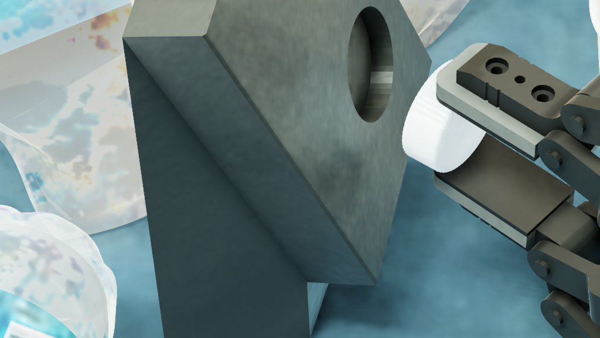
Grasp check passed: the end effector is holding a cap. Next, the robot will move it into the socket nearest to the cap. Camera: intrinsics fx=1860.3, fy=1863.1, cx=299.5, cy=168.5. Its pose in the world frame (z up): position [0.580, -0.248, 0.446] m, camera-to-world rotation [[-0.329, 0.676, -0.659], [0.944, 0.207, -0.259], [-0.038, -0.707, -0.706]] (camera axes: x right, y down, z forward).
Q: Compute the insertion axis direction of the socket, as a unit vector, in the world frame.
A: [0.00, -0.97, -0.25]
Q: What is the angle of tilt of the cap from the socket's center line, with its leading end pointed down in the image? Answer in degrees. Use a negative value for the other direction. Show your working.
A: Leading end at x=434, y=107
10 mm back along its center line: x=462, y=123
If it were straight, that would be at x=467, y=107
The difference has a component of 15.3 px down in the image
At about 3.49 px/mm, that's 15.3 / 3.49 = 4.4 mm
Its tail end leans asin(4.4 / 10) = 26° that way, so its leading end points up in the image
Final answer: -26
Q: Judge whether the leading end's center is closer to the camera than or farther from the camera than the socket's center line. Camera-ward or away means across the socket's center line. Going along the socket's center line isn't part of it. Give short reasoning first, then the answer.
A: Leading end at x=434, y=107, socket at x=370, y=64
Gap along the axis ≈ 18.3 mm
Pushed straight in, it lands at x=376, y=107
Its miss has a component of 5.8 px farther from the camera
Scale that way ≈ 1.35 px/mm
Offset = 5.8 / 1.35 = 4.3 mm
Final answer: farther
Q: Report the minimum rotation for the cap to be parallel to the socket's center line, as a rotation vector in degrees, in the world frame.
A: [17, -5, 20]
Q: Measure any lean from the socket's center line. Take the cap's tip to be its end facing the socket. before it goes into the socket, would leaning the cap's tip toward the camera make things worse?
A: no
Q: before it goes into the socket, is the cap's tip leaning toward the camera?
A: no
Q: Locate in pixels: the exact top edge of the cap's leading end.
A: x=456, y=58
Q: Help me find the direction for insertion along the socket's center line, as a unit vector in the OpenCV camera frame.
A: [-0.90, -0.02, 0.43]
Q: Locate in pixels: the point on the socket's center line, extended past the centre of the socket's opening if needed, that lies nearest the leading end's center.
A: x=429, y=64
